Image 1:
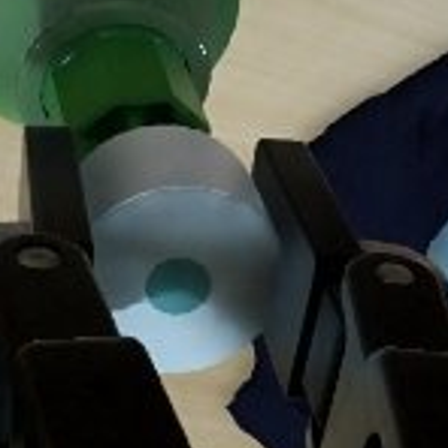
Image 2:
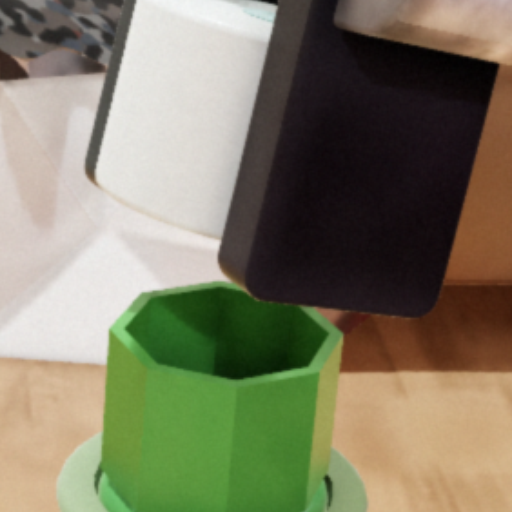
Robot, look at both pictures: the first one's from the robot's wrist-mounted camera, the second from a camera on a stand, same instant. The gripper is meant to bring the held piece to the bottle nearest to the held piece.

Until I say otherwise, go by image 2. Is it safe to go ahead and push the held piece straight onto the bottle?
Not yet. Swing the held piece's back end 9.1° left and 11.1° towards the camera, pivoting on its leading end. Then slide it straight on.
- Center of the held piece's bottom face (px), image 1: [157, 214]
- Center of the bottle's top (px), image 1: [137, 155]
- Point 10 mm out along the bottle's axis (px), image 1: [150, 196]
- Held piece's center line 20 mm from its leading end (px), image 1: [177, 284]
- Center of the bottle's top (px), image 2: [227, 331]
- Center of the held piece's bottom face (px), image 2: [236, 213]
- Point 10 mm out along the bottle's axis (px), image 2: [235, 245]
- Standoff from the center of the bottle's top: 14 mm
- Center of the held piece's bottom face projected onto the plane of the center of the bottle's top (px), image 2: [226, 333]
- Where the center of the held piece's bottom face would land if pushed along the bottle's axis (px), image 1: [139, 157]

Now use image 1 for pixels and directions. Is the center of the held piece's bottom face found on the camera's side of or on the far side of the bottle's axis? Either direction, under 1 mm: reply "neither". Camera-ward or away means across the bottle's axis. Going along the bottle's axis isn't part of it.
neither
